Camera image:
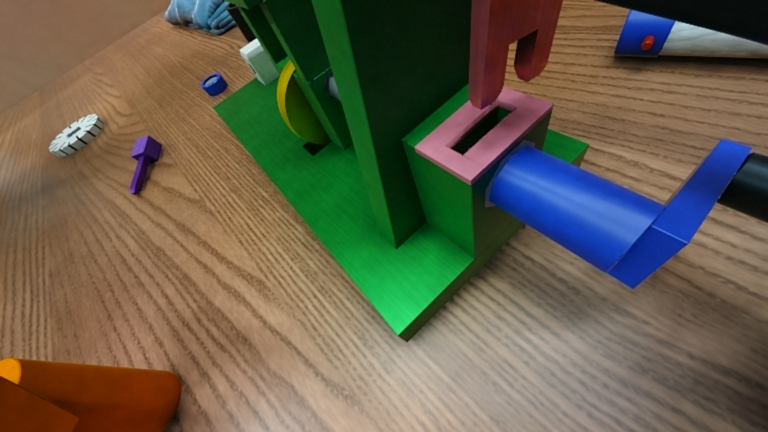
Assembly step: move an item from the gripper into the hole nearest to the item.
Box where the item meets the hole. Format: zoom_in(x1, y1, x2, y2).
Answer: zoom_in(380, 0, 630, 250)
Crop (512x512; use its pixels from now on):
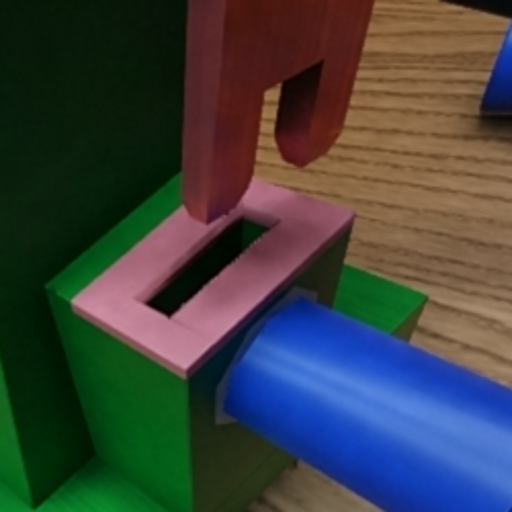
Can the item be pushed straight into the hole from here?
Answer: No. Tilt the item's top 3.5° left and 5.7° towards the camera, pivoting on its lower end. Twist it 5.8° counterclockwise, as seen from its top. Move the item 5.4 mm left and 0.8 mm away from the camera. Then guide it straight in.
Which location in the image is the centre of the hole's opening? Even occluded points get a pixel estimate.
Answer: (208, 257)
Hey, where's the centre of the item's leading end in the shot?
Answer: (259, 185)
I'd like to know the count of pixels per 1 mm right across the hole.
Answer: 8.0
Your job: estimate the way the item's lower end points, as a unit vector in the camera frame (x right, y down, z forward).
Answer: [0.20, 0.60, 0.77]
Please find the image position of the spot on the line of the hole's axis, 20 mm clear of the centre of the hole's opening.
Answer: (209, 106)
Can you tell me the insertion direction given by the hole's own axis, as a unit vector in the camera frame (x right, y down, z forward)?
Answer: [0.28, 0.52, 0.80]
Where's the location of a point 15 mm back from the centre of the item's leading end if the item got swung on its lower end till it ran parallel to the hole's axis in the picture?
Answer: (271, 41)
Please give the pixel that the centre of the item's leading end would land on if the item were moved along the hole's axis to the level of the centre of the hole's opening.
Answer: (252, 258)
